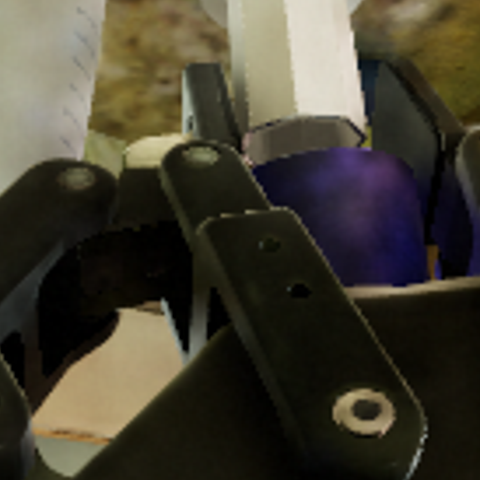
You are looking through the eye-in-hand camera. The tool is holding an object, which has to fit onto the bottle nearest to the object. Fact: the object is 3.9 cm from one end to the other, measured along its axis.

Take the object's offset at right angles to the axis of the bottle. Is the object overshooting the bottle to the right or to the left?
right

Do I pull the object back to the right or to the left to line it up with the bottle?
left

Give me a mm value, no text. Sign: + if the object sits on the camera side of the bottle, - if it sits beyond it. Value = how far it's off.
-6.5

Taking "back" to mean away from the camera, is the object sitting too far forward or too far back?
too far back
